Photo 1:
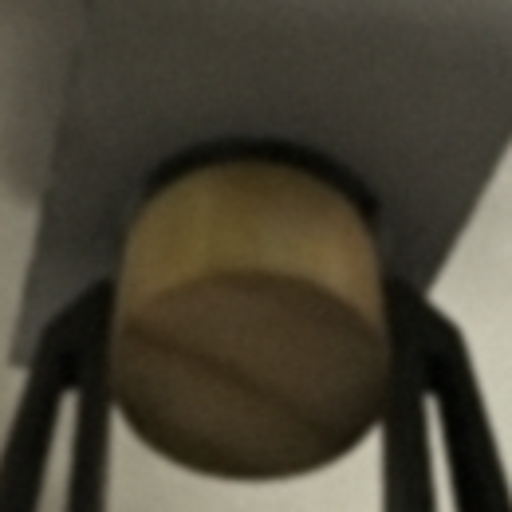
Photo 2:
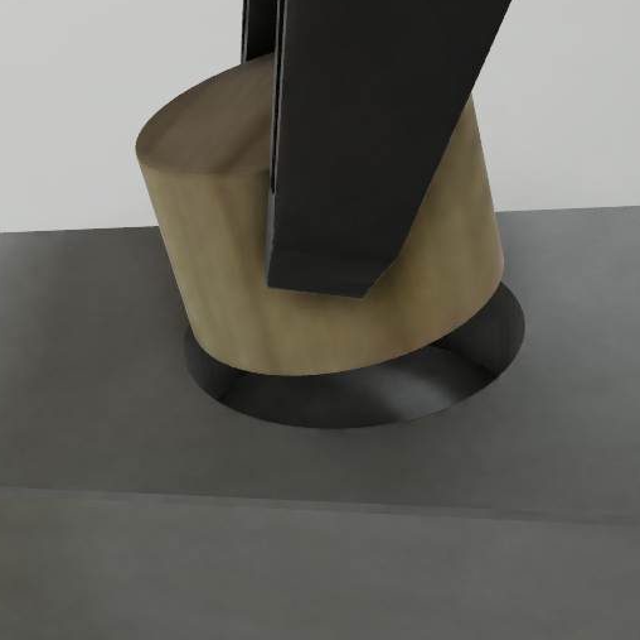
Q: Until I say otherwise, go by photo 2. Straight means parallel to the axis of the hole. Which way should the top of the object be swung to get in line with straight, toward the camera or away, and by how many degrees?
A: Toward the camera, 3°
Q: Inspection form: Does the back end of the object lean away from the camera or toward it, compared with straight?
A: The back end leans 3° away from the camera.
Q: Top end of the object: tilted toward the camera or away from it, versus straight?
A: Away
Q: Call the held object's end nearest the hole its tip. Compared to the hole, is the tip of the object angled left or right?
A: Right.
